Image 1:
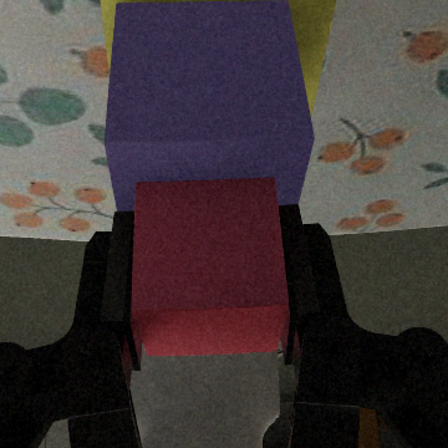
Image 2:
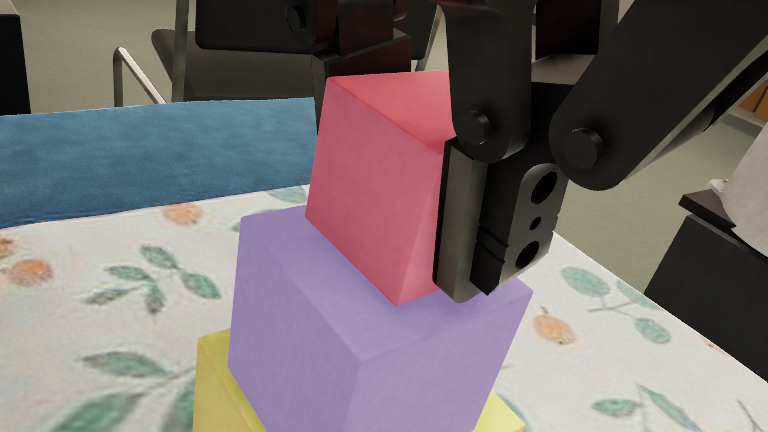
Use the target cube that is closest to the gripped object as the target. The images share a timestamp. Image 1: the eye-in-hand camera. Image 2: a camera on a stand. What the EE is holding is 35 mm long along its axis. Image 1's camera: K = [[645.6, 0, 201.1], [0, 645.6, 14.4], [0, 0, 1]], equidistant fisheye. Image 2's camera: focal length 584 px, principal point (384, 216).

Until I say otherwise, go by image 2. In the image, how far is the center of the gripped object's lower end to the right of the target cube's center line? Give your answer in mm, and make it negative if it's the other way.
+3
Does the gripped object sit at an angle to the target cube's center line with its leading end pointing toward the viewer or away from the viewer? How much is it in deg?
0°
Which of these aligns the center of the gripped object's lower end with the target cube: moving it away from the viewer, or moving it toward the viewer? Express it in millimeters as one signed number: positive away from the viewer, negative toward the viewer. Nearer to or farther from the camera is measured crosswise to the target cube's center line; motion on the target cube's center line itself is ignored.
-3
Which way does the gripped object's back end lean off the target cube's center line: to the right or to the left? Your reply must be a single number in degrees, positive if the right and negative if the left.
0
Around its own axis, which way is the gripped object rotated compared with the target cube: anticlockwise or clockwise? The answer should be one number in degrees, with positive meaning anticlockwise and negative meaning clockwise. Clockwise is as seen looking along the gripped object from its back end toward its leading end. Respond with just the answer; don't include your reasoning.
+2
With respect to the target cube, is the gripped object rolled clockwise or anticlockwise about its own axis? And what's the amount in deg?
2° anticlockwise
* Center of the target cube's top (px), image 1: (208, 197)
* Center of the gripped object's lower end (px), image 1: (206, 213)
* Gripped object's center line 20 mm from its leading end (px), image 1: (209, 281)
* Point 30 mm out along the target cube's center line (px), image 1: (213, 301)
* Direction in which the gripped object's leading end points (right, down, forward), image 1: [-0.03, -0.67, 0.74]
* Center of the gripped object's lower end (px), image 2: (405, 241)
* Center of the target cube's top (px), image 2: (386, 253)
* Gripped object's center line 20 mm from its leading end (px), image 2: (425, 166)
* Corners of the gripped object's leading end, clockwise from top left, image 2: (303, 217), (412, 192), (506, 265), (395, 308)
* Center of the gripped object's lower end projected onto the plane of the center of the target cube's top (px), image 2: (402, 250)
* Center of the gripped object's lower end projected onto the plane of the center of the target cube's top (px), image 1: (206, 205)
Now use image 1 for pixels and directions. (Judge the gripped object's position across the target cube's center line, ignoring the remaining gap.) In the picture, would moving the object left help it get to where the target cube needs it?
No
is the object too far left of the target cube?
yes
